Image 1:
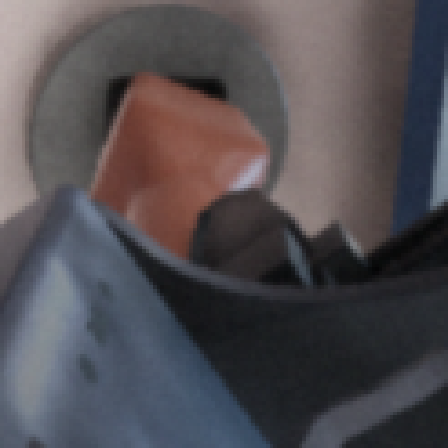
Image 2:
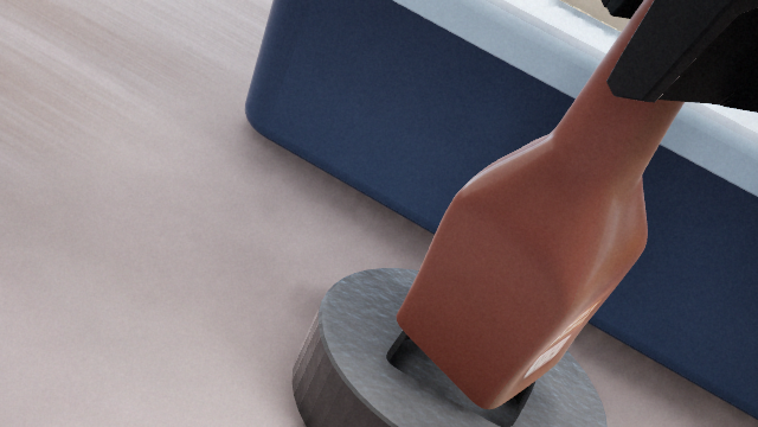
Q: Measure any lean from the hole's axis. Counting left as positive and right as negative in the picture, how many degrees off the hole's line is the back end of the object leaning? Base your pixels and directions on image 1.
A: 13°

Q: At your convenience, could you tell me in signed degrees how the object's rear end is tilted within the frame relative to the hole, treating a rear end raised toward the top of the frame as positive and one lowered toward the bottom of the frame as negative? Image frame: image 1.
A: -2°

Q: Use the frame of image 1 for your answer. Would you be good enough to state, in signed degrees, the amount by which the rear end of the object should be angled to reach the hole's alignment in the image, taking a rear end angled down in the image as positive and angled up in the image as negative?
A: -2°

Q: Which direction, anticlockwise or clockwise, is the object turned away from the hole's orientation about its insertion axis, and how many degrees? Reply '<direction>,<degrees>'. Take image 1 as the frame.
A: clockwise,18

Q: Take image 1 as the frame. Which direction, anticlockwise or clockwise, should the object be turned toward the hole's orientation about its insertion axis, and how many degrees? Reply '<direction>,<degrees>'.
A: anticlockwise,18

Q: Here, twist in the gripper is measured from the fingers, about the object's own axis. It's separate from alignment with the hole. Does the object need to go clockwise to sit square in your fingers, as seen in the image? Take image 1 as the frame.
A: Yes
